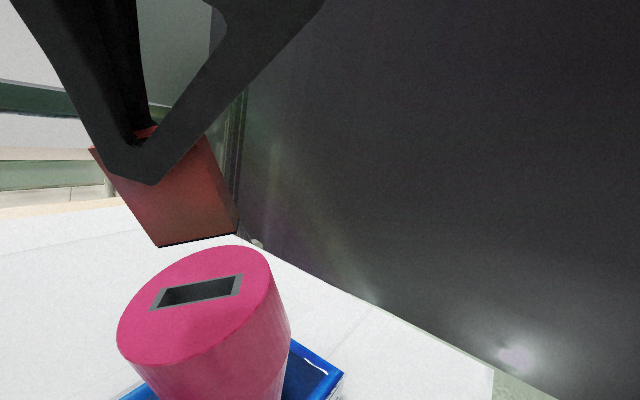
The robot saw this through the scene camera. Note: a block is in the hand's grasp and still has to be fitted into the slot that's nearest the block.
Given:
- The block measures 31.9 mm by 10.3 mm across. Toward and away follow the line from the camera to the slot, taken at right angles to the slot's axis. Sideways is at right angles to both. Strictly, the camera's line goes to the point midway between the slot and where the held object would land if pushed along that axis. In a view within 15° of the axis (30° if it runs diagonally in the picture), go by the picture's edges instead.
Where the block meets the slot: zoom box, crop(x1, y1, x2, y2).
crop(90, 90, 360, 360)
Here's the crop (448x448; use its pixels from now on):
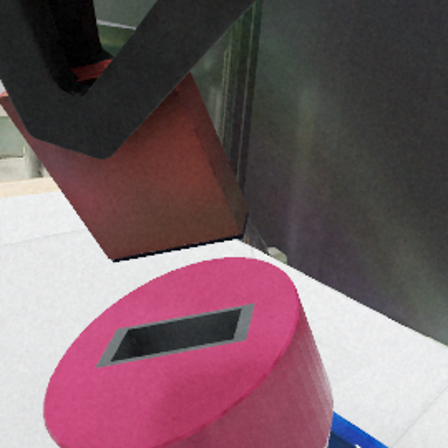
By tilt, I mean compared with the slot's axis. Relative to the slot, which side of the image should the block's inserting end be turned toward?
Left
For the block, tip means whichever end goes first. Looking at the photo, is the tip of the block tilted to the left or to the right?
To the right.
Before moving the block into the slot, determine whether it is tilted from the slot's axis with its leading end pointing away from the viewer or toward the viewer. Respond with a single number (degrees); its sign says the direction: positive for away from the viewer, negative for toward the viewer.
5
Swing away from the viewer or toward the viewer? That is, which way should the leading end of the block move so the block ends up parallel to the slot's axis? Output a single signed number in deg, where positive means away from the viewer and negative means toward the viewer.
-5
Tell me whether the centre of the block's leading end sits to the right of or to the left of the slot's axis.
Right
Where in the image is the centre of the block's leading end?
(183, 237)
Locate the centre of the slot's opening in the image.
(178, 334)
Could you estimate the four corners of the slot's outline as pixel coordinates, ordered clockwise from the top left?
(127, 329), (241, 308), (233, 339), (110, 362)
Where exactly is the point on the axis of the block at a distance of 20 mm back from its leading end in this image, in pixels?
(145, 169)
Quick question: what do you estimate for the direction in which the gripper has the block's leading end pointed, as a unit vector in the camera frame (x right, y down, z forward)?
[0.17, 0.81, 0.57]
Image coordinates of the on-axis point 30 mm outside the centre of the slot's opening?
(128, 245)
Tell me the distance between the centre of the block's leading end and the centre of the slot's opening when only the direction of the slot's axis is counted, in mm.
27.8
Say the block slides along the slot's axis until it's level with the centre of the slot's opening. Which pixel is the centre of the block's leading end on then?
(222, 319)
